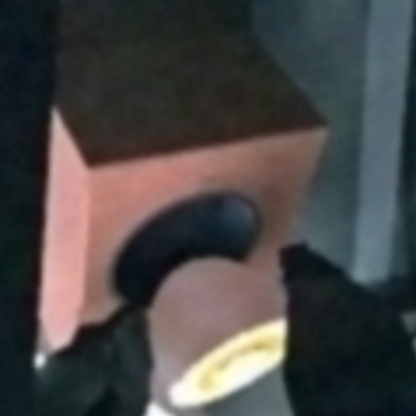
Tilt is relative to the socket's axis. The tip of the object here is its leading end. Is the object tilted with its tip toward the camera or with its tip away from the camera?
It's tilted 8.7° with its tip toward the camera.

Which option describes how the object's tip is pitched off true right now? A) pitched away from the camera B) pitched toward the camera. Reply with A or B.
B

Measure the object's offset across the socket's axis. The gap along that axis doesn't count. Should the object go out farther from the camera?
No

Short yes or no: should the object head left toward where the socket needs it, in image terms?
No

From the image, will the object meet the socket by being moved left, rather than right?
No
